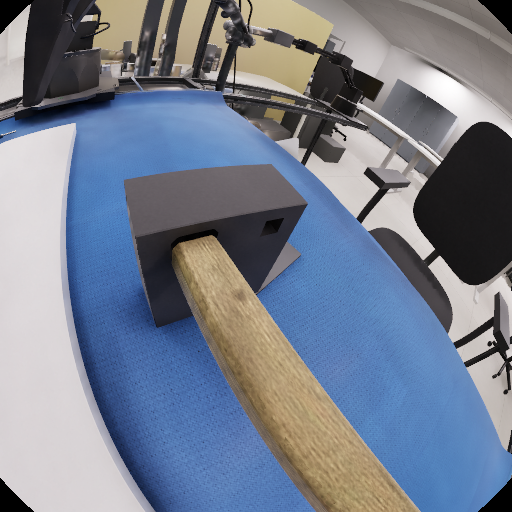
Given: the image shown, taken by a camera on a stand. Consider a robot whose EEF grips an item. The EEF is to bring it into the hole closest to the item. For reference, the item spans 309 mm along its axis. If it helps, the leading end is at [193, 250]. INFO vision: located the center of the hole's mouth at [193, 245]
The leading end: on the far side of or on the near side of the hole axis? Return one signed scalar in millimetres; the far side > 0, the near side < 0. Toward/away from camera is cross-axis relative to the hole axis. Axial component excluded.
-0.1
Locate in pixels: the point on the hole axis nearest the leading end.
[195, 249]
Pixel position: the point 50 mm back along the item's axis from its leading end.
[269, 379]
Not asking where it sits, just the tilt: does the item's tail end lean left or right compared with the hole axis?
Right
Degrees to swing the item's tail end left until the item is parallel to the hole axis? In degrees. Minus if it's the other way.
3
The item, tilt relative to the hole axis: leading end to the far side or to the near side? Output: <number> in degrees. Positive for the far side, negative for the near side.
8
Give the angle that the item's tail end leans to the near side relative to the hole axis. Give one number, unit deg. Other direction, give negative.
8
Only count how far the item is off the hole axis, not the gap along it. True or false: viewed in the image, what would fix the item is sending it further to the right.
True
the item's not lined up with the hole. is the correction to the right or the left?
to the right
